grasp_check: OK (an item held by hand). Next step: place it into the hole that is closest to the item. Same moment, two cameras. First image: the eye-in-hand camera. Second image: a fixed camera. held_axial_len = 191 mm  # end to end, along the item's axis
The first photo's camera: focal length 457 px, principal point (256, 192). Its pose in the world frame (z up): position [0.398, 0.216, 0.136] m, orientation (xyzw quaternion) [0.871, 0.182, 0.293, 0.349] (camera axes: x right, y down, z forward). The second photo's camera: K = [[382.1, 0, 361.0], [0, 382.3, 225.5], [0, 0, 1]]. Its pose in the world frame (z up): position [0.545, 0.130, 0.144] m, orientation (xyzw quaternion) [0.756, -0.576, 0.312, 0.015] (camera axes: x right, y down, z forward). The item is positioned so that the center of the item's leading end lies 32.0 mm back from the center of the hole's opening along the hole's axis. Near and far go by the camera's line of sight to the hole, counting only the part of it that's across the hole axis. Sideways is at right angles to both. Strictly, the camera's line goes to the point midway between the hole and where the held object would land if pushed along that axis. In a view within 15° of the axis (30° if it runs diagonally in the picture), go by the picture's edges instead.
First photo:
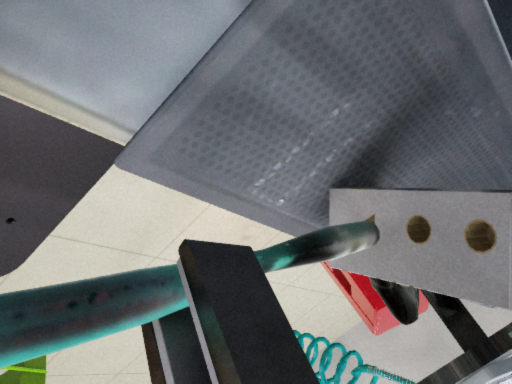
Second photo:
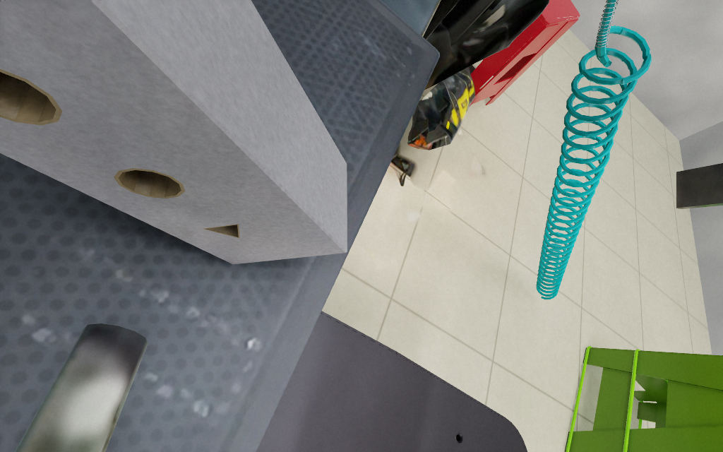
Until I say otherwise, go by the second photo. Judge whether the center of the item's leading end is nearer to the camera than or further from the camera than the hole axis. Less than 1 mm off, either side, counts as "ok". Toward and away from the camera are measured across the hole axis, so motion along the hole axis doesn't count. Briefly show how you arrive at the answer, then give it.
The second photo: leading end at (116, 336), hole at (150, 184)
The first photo: leading end at (367, 233), hole at (418, 229)
Let g be the gap along the axis, d the offset away from the second photo's camera, and s the offset to the right in the second photo
s ≈ -0.3 mm
In the second photo it looks 29.0 mm out along the axis: 0.91 g + 0.42 d = 29.0
In the first photo it looks -0.1 mm across the axis (down is positive): -0.83 d + 0.55 s = -0.1
Solving: g = 31.9 mm, d = -0.1 mm
Answer: ok
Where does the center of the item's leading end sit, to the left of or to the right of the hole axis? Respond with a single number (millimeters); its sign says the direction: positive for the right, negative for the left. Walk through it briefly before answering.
Leading end at (116, 336), hole at (150, 184)
Gap along the axis ≈ 32.0 mm
Pushed straight in, it lands at (149, 184)
Its miss has a component of 1.4 px to the left
Scale that way ≈ 5.26 px/mm
Offset = 1.4 / 5.26 = 0.3 mm
Answer: -0.3
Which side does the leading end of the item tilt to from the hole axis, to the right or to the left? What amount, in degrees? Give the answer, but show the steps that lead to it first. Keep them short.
Leading end at (116, 336)
10 mm back along its center line: (89, 392)
If it were straight, that would be at (104, 394)
The difference has a component of 15.2 px to the left
At about 6.88 px/mm, that's 15.2 / 6.88 = 2.2 mm
Its tail end leans asin(2.2 / 10) = 13° that way, so its leading end points to the right
Answer: 13 degrees right
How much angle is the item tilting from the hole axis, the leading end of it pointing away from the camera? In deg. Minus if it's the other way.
+13
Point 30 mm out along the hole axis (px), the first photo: (370, 234)
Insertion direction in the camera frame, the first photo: [0.85, -0.02, 0.53]
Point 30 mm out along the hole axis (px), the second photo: (120, 325)
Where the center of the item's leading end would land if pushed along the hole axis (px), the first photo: (418, 229)
